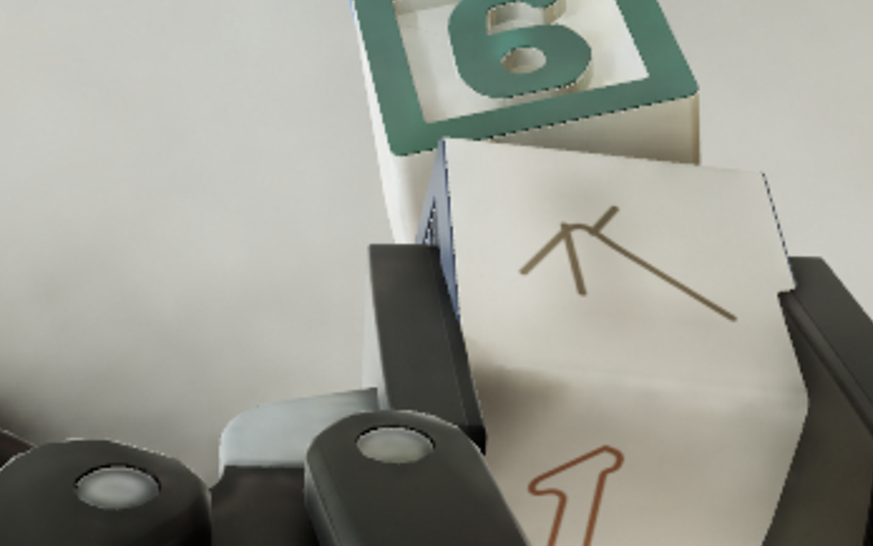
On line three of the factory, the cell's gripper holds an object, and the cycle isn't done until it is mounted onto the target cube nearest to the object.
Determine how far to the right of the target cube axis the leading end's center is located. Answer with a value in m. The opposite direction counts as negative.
-0.0002
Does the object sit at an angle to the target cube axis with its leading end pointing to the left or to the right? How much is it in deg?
Right, 6°
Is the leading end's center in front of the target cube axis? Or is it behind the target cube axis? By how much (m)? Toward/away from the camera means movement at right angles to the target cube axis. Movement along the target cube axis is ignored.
0.0000 m
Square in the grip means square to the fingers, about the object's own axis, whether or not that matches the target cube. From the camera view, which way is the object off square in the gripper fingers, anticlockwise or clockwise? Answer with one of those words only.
clockwise
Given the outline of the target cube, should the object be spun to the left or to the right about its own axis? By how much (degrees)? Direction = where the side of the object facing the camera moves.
Left, 18°
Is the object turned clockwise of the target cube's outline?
Yes.
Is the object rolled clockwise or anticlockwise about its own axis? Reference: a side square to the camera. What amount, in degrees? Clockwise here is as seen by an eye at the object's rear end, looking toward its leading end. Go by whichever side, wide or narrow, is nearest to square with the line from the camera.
Clockwise, 21°
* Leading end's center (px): (564, 269)
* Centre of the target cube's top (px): (558, 244)
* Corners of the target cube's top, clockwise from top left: (390, 157), (704, 93), (708, 322), (427, 379)
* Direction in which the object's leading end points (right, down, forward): [0.00, -0.65, 0.76]
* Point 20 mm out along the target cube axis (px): (608, 389)
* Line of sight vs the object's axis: 43°
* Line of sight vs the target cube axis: 44°
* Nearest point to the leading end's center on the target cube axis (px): (566, 268)
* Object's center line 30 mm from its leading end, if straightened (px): (646, 505)
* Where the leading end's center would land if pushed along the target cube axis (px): (556, 245)
